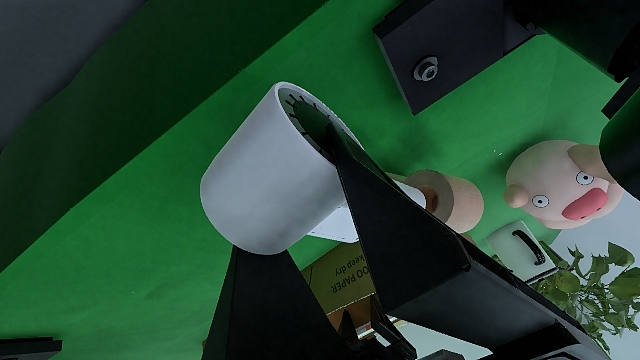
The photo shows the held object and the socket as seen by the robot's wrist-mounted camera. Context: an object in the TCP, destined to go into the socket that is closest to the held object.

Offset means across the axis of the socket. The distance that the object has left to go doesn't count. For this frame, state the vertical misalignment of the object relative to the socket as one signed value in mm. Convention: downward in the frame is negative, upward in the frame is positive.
-3.8 mm

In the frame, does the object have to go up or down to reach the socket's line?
It has to go up in the frame.

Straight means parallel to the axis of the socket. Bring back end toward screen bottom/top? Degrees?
Toward screen bottom, 4°

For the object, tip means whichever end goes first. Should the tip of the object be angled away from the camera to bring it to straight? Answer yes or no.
no

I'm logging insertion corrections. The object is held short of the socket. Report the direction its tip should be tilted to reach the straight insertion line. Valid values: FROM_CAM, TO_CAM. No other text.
TO_CAM
